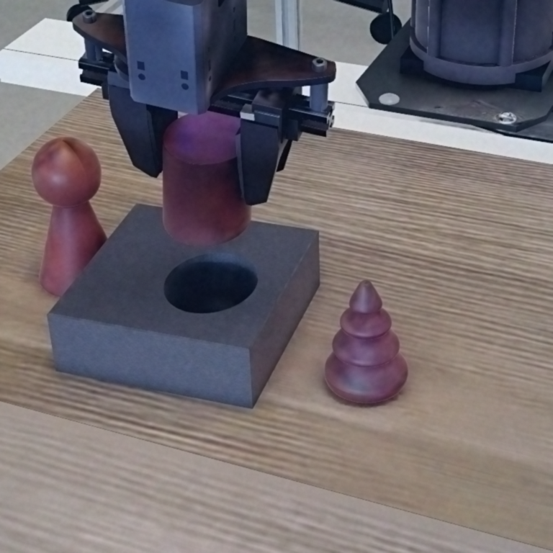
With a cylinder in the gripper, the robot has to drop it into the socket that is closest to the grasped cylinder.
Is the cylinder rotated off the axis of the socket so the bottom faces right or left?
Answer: Left
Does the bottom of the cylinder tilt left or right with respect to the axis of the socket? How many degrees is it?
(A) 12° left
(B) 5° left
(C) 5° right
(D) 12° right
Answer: B
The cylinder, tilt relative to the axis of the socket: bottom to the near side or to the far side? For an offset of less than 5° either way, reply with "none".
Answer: none
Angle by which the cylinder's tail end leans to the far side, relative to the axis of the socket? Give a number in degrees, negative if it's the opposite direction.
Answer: -3
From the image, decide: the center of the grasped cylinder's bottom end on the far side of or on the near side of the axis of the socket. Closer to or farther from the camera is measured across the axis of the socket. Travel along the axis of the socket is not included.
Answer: Near side
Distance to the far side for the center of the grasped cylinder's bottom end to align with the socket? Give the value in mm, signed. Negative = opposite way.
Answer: 5.0
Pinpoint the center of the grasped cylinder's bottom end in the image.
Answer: [207, 217]
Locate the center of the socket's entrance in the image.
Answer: [211, 282]
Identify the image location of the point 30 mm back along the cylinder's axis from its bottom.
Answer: [208, 156]
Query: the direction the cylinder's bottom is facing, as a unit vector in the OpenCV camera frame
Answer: [-0.05, 0.79, 0.60]
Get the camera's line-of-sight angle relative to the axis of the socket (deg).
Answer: 56°
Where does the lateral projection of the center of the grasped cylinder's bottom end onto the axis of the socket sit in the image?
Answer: [205, 211]
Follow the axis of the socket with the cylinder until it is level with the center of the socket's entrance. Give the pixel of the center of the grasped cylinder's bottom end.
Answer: [212, 288]
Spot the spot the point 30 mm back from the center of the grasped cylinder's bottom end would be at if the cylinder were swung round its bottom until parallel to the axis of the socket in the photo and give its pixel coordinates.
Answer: [202, 154]
